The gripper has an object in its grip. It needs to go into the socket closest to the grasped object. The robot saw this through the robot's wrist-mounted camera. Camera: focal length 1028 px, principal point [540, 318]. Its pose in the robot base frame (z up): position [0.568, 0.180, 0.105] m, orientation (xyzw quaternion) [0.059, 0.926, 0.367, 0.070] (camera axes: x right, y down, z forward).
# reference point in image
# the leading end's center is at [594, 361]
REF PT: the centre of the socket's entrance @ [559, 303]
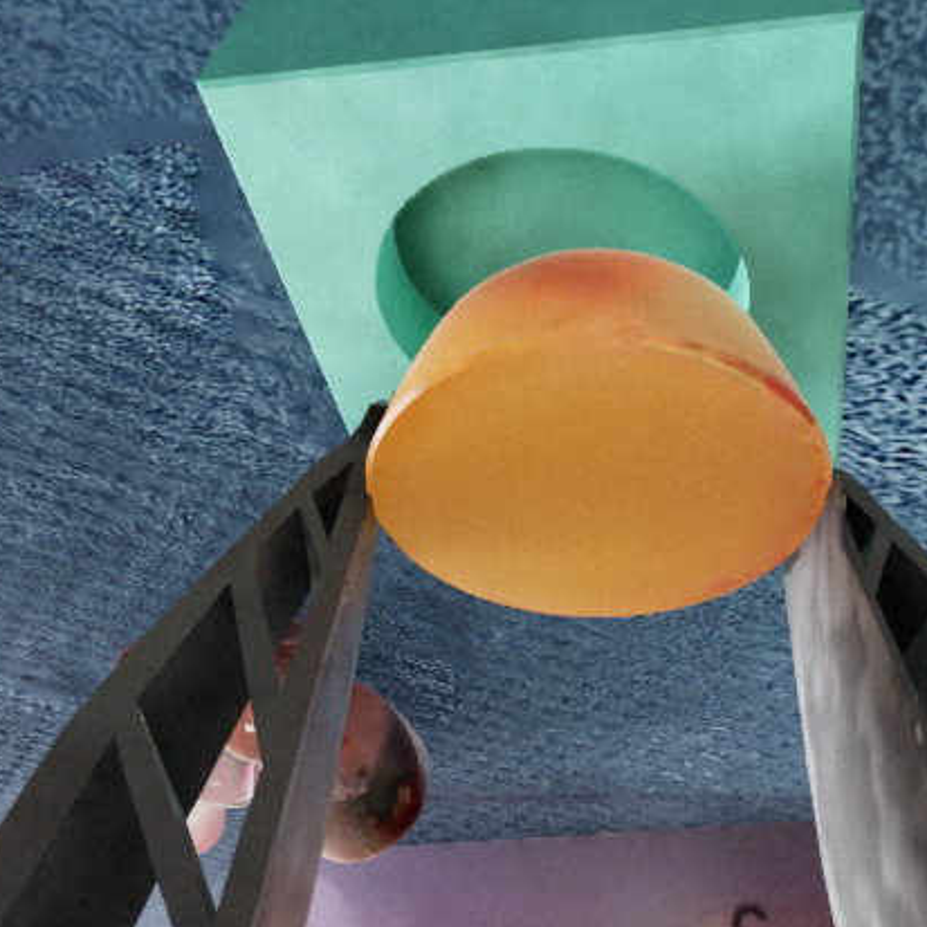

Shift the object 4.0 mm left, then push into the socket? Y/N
No. Swing the object's back end 4° left, pivoting on its leading end. Then make that move, and slide it straight in.
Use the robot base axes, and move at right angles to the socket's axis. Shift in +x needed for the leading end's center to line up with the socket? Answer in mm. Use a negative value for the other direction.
3.8
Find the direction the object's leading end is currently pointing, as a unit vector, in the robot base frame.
[0.06, -0.02, -1.00]
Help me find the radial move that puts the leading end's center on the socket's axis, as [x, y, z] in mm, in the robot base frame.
[3.8, -1.1, 0.0]
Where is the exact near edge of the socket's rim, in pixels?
[570, 148]
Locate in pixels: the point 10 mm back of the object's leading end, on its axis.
[595, 441]
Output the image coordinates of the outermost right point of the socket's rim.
[746, 319]
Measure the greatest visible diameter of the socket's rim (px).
374
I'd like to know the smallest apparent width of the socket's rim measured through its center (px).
276
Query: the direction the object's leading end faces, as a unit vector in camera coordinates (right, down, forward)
[0.02, -0.70, 0.72]
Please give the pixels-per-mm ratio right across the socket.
9.7
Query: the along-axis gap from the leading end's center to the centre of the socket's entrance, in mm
7.4
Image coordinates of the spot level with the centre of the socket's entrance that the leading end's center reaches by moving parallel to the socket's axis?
[597, 309]
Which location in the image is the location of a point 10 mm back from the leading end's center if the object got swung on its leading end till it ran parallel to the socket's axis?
[589, 440]
